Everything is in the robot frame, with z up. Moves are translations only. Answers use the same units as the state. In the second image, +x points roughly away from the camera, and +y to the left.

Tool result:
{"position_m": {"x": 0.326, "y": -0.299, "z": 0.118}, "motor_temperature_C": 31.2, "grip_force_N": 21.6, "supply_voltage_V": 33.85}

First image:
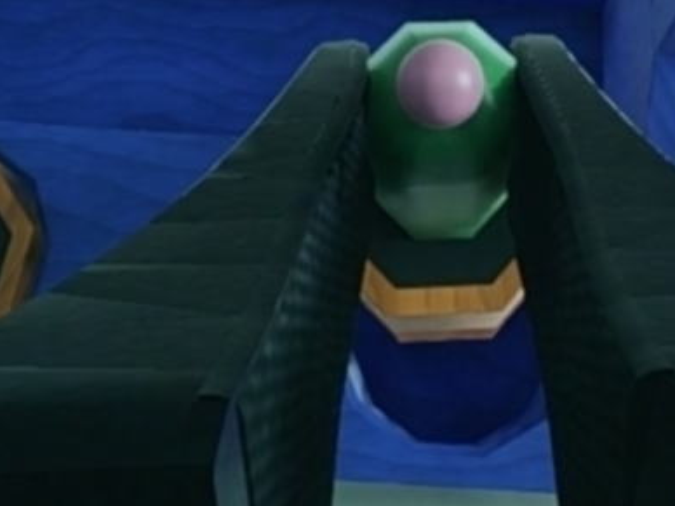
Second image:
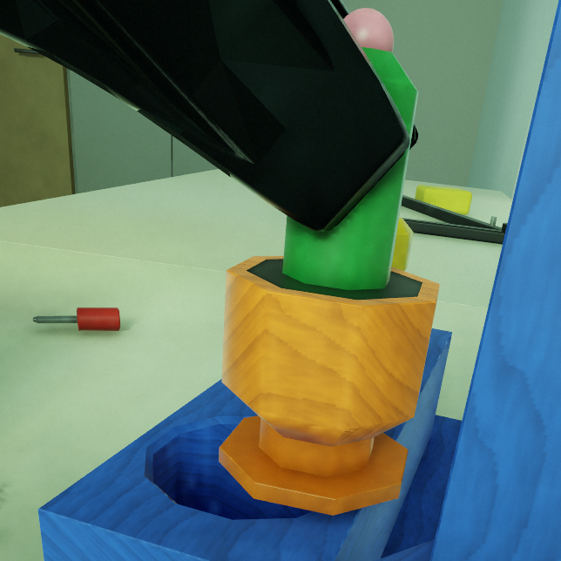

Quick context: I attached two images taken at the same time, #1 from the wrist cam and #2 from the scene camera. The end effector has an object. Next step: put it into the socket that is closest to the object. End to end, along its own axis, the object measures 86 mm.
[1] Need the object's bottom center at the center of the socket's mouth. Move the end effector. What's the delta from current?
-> {"x": 0.000, "y": 0.014, "z": -0.001}

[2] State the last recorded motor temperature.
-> 31.2 C
